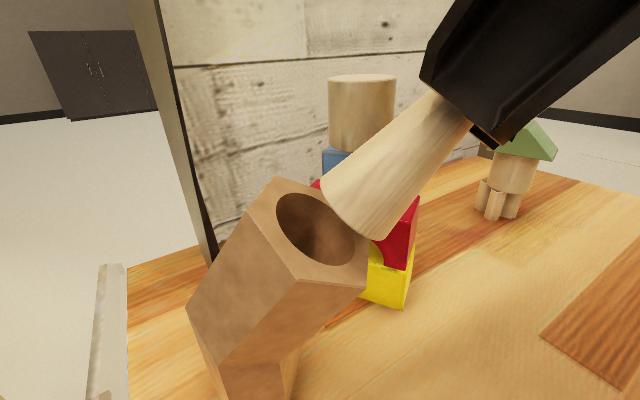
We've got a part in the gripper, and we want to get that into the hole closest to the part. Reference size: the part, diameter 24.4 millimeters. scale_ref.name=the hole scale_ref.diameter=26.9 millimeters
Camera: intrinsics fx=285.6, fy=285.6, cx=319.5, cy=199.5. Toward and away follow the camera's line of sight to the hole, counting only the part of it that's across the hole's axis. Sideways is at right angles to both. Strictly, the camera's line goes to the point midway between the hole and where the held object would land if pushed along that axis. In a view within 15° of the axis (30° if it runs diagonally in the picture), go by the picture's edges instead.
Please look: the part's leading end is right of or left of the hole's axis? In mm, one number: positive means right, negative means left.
4.1

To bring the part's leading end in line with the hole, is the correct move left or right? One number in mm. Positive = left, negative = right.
4.1

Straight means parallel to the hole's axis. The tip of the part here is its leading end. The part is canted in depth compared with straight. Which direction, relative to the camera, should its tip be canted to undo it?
Away from the camera

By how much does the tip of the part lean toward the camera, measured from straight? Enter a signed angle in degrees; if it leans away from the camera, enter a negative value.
6°

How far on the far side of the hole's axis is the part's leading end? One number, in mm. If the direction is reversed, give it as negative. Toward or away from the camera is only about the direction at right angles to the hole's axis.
3.8

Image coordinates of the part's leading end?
[353, 207]

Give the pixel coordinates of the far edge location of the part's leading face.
[361, 196]

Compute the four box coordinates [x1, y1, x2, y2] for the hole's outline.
[275, 192, 354, 265]

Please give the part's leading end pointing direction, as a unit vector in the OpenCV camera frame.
[-0.61, 0.68, 0.41]

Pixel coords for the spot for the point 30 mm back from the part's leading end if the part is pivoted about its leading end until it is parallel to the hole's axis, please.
[431, 120]

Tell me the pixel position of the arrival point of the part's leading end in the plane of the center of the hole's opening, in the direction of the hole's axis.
[332, 230]

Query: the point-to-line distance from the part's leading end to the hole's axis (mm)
5.6 mm
